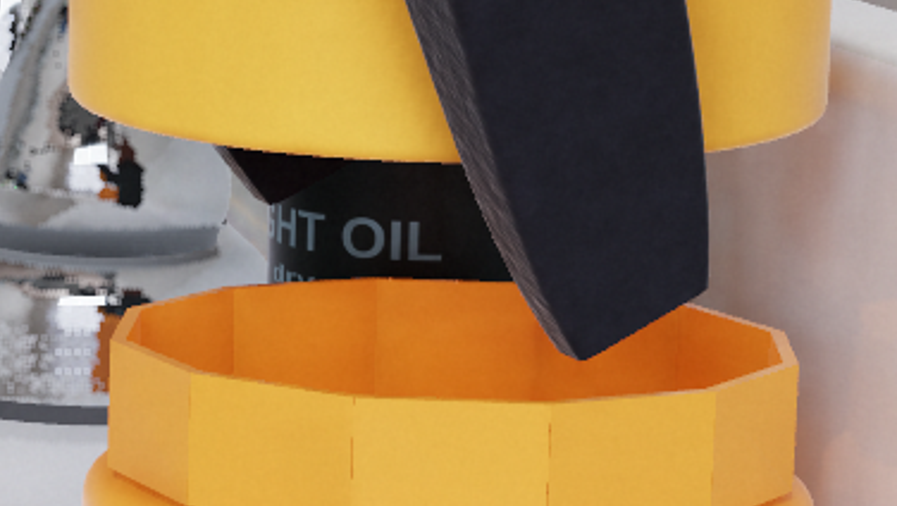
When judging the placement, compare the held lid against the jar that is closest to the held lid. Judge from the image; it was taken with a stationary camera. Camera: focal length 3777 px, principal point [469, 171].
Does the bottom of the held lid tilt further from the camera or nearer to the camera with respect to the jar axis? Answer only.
Further
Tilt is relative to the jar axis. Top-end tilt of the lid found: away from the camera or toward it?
The top end is tilted 2° toward the camera.
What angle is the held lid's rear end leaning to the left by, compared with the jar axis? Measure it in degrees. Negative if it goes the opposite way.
1
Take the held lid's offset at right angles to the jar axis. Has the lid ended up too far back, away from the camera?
Yes
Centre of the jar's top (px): [455, 334]
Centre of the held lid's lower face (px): [447, 101]
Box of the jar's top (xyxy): [114, 276, 798, 403]
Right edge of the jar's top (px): [800, 347]
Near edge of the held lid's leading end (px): [444, 165]
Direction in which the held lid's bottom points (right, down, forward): [-0.03, 0.98, 0.17]
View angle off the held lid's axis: 81°
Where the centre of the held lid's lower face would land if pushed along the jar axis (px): [439, 320]
